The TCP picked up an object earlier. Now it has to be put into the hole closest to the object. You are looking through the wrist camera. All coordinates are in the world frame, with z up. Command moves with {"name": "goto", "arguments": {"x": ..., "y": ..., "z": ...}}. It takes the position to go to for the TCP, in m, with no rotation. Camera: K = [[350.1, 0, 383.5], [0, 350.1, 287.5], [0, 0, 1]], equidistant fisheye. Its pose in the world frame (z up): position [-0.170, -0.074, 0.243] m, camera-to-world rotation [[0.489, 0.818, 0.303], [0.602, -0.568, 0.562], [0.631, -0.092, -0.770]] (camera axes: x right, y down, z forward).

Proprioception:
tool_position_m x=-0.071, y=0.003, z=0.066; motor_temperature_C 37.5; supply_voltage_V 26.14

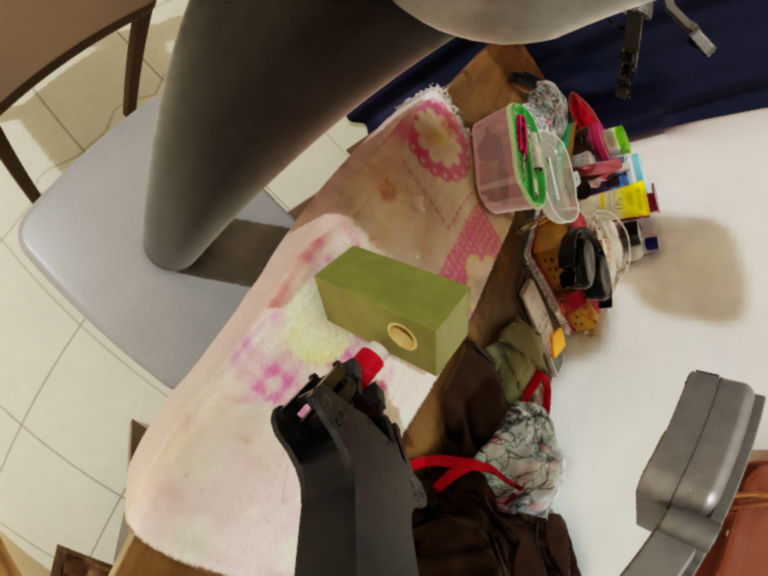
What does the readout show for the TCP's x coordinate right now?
-0.071
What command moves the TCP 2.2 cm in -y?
{"name": "goto", "arguments": {"x": -0.071, "y": -0.019, "z": 0.066}}
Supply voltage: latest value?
26.14 V
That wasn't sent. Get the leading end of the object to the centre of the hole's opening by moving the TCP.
{"name": "goto", "arguments": {"x": -0.072, "y": 0.013, "z": 0.079}}
